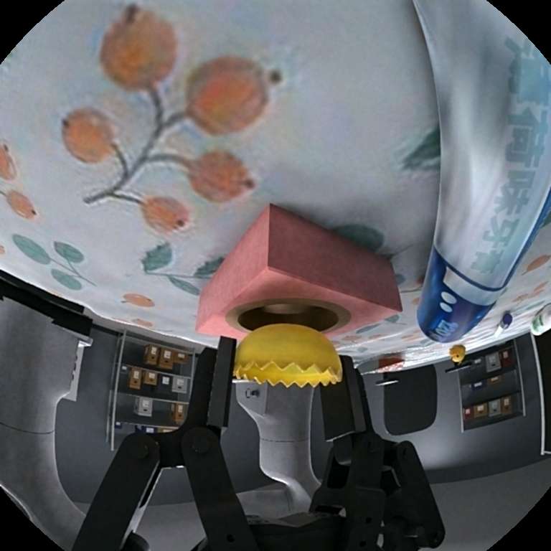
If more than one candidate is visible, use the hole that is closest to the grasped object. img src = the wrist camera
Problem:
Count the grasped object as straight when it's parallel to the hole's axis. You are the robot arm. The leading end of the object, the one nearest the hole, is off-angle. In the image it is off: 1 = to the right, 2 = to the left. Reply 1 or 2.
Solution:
1

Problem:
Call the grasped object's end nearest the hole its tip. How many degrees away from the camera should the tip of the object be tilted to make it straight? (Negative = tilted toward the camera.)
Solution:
-4.3°

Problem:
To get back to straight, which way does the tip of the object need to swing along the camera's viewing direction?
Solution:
Toward the camera
